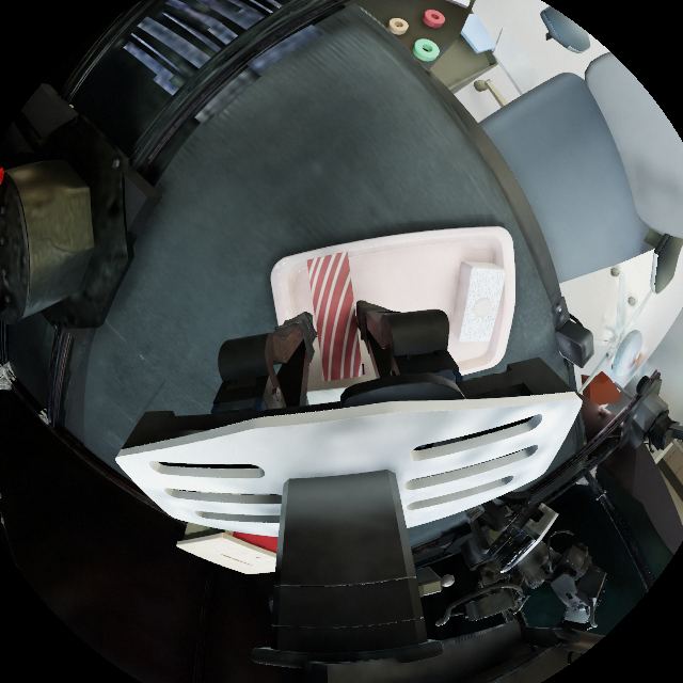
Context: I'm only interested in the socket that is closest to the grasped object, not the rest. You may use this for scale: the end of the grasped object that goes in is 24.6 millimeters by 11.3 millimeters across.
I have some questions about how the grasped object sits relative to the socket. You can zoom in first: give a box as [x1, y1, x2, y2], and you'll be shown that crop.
[240, 200, 450, 410]
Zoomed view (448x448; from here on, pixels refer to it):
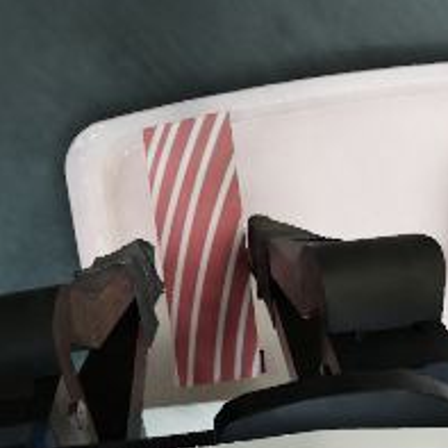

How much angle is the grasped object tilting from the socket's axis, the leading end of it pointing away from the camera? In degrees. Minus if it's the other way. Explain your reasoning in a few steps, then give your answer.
If it were straight, the grasped object would be seen about 54° from end-on
It's seen about 71° from end-on
Its tail end leans 71 - 54 = 17° away from the camera, so its leading end points toward the camera
Final answer: -17

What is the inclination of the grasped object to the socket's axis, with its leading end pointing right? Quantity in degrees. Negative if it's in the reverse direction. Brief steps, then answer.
Leading end at [220, 376]
50 mm back along its center line: [196, 210]
If it were straight, that would be at [199, 220]
The difference has a component of 2.5 px left
At about 3.67 px/mm, that's 2.5 / 3.67 = 0.7 mm
Its tail end leans asin(0.7 / 50) = 1° that way, so its leading end points right
Final answer: 1

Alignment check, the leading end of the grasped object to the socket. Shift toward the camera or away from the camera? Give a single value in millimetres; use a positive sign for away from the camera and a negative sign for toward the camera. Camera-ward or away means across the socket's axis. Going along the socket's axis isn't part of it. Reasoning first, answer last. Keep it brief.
Leading end at [220, 376], socket at [224, 365]
Gap along the axis ≈ 6.2 mm
Pushed straight in, it lands at [222, 392]
Its miss has a component of 26.4 px toward the camera
Scale that way ≈ 1.85 px/mm
Offset = 26.4 / 1.85 = 14.3 mm
Final answer: 14.3

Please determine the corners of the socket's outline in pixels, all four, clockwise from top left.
[184, 359], [263, 349], [268, 372], [184, 382]

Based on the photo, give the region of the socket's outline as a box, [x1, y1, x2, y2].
[184, 349, 268, 382]

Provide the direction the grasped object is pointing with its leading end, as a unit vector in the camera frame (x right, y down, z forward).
[0.14, 0.97, 0.20]

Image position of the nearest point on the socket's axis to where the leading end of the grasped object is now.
[222, 350]

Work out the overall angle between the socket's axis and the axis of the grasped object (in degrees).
17°
